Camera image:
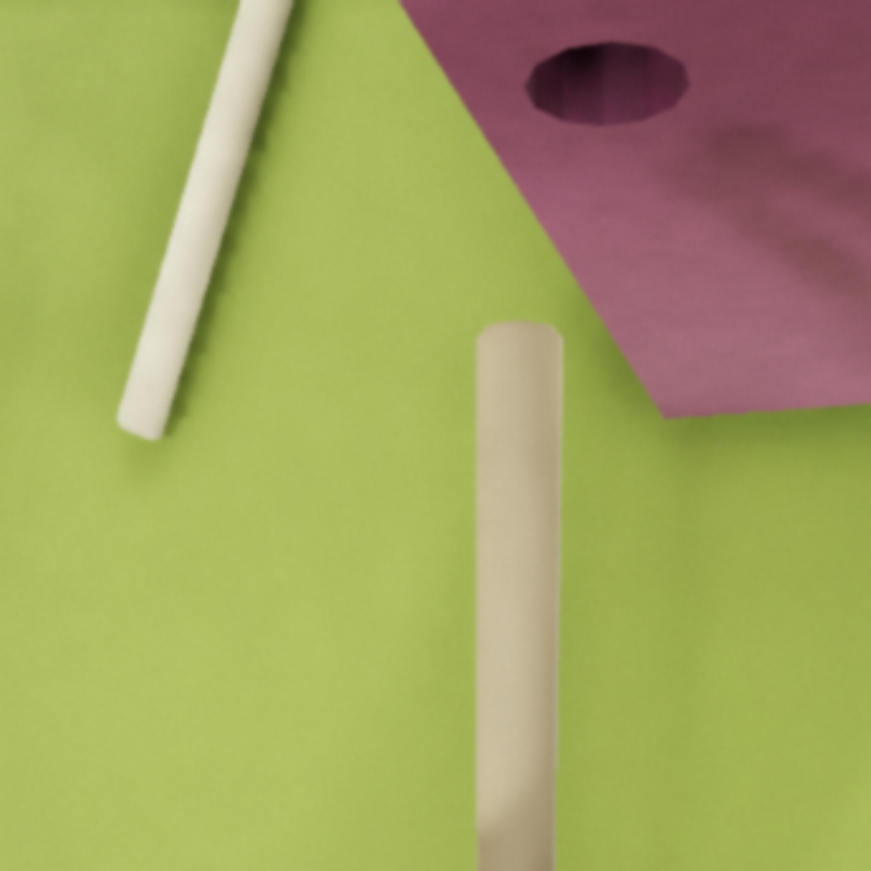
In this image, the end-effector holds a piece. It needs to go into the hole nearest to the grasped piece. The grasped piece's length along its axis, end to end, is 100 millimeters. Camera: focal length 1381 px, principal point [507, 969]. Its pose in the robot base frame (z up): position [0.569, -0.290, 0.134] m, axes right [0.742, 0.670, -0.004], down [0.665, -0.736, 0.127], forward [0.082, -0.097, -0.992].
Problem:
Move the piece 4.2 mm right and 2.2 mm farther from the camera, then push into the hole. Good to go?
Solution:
No. Swing the piece's back end 7.4 deg closer to the camera, pivoting on its leading end. Then make that move, and slide it straight in.

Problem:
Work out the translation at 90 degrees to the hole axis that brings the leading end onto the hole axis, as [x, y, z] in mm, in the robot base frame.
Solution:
[3.2, 2.9, -2.1]

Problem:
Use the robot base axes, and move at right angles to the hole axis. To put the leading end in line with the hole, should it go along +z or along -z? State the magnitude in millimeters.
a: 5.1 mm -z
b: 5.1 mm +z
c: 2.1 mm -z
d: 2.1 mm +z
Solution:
c

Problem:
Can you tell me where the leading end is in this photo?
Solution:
[519, 328]

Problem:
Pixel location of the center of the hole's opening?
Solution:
[607, 86]

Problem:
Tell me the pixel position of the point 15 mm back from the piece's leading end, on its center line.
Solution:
[517, 645]

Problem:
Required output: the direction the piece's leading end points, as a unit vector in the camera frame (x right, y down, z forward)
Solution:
[0.01, -0.97, -0.25]

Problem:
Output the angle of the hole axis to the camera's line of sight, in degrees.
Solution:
64.8

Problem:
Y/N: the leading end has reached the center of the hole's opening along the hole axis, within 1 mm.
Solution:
No

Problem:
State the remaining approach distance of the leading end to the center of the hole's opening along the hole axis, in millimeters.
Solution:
11.9 mm

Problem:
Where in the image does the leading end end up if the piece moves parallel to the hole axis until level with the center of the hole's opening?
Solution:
[519, 64]
